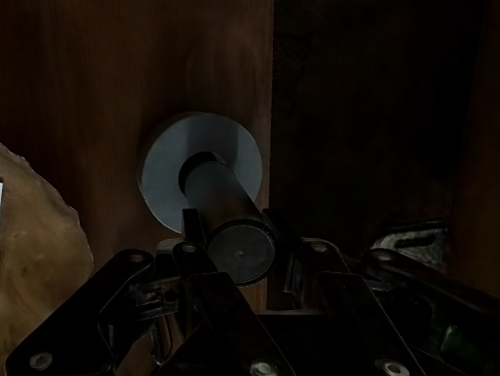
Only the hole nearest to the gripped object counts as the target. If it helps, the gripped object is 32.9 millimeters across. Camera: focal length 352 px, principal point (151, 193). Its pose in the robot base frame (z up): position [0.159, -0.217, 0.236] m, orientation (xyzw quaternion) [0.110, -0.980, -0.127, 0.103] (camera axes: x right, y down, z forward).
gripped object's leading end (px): (210, 186)
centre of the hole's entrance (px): (204, 177)
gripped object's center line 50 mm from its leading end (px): (226, 222)
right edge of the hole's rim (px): (229, 176)
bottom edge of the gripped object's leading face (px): (208, 210)
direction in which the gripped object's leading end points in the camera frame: [0.00, -0.37, 0.93]
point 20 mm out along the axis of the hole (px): (215, 185)
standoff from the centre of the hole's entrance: 5.8 mm
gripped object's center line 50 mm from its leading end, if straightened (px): (244, 212)
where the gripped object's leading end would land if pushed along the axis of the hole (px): (207, 184)

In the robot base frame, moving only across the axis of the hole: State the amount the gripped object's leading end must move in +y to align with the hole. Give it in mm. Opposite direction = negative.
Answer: -3.6

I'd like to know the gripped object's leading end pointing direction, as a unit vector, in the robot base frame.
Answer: [-0.15, -0.13, -0.98]

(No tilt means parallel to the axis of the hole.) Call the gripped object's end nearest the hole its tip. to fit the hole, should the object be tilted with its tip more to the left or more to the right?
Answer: left

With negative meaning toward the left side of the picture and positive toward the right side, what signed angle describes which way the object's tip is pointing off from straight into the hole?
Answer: +10°

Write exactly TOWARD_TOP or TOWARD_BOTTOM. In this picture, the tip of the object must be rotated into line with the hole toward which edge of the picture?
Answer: TOWARD_BOTTOM

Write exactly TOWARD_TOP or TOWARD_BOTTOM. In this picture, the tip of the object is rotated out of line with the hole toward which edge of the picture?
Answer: TOWARD_TOP

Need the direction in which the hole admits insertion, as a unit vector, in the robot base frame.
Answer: [0.00, 0.00, -1.00]

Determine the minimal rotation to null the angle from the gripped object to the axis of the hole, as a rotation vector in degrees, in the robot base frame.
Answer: [8, -8, 0]

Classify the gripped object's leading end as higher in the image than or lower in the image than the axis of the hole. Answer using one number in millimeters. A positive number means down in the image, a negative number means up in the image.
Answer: +4.2

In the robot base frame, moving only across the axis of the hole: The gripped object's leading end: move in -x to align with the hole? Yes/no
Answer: no
